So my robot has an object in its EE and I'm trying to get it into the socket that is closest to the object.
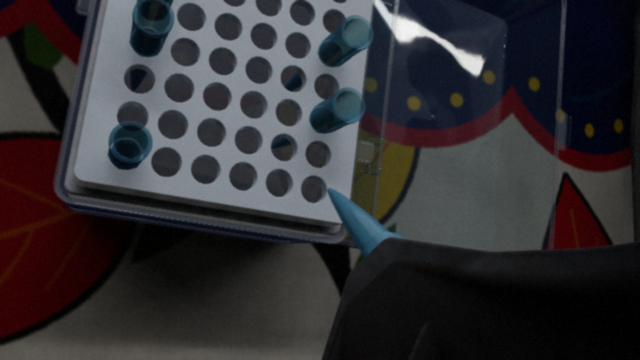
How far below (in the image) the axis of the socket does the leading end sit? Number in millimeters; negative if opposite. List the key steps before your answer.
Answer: Leading end at (329, 190), socket at (314, 189)
Gap along the axis ≈ 12.6 mm
Pushed straight in, it lands at (313, 195)
Its miss has a component of 5.1 px down in the image
Scale that way ≈ 3.45 px/mm
Offset = 5.1 / 3.45 = 1.5 mm
=> 1.5
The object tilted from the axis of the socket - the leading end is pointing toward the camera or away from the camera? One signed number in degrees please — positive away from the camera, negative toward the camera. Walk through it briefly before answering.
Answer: Leading end at (329, 190)
30 mm back along its center line: (356, 221)
If it were straight, that would be at (379, 175)
The difference has a component of 30.9 px toward the camera
At about 4.01 px/mm, that's 30.9 / 4.01 = 7.7 mm
Its back end leans asin(7.7 / 30) = 15° that way, so its leading end points away from the camera
=> 15
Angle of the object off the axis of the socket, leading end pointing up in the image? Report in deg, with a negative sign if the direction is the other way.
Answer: 16
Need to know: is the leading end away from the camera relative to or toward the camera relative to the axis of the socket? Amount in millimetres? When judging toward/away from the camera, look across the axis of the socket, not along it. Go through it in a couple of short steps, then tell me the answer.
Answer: Leading end at (329, 190), socket at (314, 189)
Gap along the axis ≈ 12.6 mm
Pushed straight in, it lands at (313, 195)
Its miss has a component of 1.9 px toward the camera
Scale that way ≈ 3.21 px/mm
Offset = 1.9 / 3.21 = 0.6 mm
=> toward, 0.6 mm
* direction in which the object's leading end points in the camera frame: [-0.18, -0.21, 0.96]
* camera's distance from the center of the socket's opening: 17.7 cm
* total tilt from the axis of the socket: 22 degrees
